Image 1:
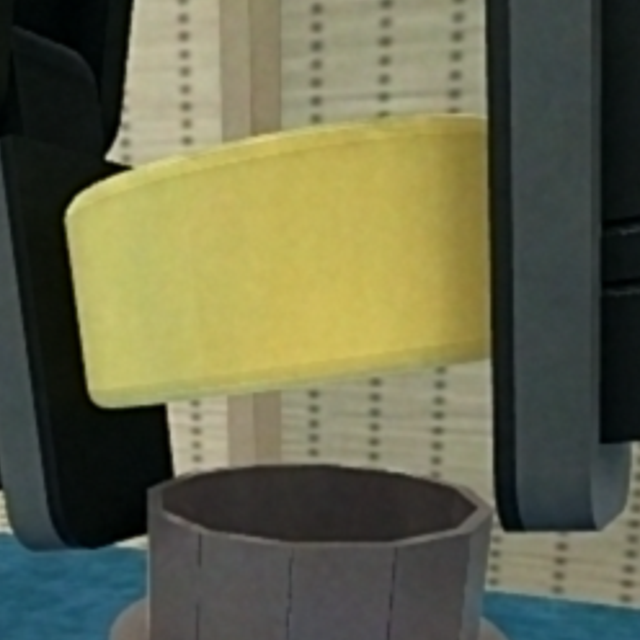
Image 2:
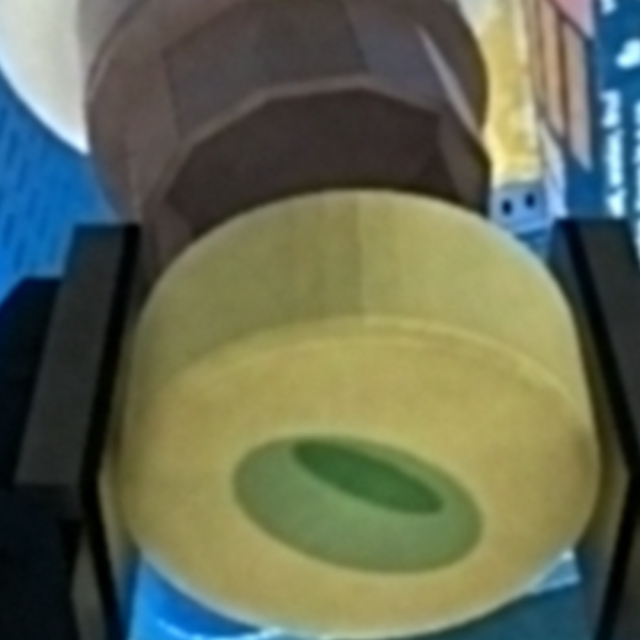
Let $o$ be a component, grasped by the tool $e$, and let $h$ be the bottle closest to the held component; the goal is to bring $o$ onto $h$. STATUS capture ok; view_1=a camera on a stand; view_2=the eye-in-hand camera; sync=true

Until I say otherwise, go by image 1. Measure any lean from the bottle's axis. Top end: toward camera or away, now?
away
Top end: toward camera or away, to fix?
toward
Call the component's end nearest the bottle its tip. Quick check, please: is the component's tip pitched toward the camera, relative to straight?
Yes
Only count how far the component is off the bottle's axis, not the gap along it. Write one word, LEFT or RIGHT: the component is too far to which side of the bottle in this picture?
LEFT
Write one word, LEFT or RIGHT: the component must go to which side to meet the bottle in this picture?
RIGHT
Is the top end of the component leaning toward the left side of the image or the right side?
Left side
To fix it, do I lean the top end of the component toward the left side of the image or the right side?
Right side
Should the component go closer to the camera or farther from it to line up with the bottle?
Farther
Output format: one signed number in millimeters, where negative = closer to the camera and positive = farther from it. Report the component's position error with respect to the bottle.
-6
